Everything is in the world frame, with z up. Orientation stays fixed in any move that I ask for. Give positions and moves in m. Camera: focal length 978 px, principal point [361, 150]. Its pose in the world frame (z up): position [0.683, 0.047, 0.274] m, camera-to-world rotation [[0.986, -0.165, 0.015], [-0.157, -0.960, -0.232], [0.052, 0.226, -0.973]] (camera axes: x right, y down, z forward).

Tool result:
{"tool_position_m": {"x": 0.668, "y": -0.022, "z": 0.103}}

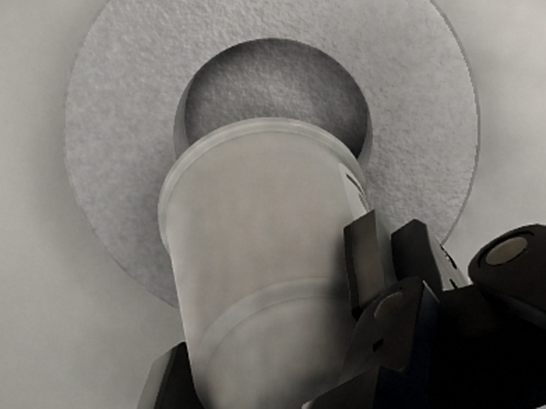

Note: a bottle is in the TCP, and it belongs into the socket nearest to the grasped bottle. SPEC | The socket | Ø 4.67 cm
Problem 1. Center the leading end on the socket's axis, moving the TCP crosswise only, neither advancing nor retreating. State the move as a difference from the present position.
{"x": 0.003, "y": 0.010, "z": 0.000}
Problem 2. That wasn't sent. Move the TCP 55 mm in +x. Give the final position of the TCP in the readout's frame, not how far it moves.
{"x": 0.723, "y": -0.022, "z": 0.103}
